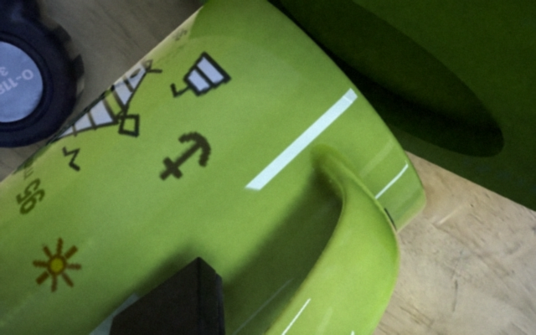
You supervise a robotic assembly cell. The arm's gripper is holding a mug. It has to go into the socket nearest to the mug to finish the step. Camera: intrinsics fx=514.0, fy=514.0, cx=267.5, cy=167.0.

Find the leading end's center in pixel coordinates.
[322, 101]
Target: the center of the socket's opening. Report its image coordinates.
[360, 70]
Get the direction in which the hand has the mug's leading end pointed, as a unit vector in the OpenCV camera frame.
[0.75, -0.67, 0.02]
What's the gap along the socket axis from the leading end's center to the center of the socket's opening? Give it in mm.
12.6 mm
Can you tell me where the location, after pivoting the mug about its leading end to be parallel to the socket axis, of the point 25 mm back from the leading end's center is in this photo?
[273, 171]
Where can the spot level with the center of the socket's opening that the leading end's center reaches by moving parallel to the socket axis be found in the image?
[346, 65]
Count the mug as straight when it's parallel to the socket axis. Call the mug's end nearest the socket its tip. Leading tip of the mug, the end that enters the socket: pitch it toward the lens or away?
Toward the lens
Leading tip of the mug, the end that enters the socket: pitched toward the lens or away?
Away
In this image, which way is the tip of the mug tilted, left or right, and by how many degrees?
Right, 13 degrees
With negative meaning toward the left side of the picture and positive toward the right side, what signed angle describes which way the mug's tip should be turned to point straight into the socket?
-13°
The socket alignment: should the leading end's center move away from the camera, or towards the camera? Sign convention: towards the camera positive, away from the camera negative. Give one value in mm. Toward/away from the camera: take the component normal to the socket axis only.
4.3
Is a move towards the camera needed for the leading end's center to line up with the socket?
yes
